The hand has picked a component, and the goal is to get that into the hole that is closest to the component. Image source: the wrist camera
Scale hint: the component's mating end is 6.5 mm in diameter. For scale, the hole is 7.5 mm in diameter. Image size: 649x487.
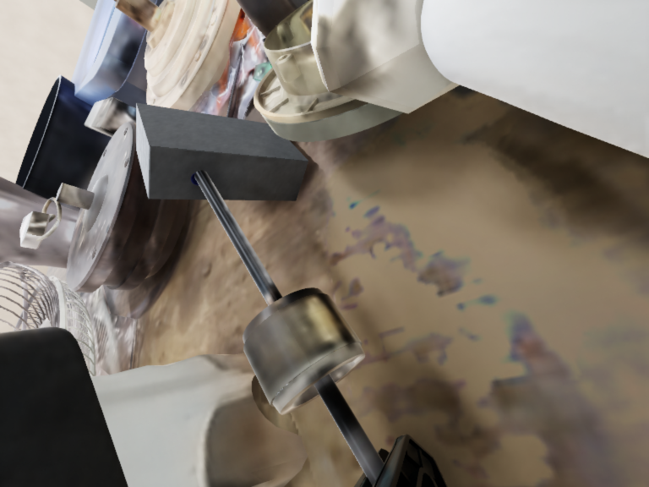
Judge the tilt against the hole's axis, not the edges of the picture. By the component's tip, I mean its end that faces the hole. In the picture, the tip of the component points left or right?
left
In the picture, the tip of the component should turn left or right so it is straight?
right
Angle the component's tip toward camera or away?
away
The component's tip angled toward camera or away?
toward
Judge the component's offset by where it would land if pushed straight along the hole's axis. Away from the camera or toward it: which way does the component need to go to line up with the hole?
away
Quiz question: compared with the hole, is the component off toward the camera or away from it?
Toward it
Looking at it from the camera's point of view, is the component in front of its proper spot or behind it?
front
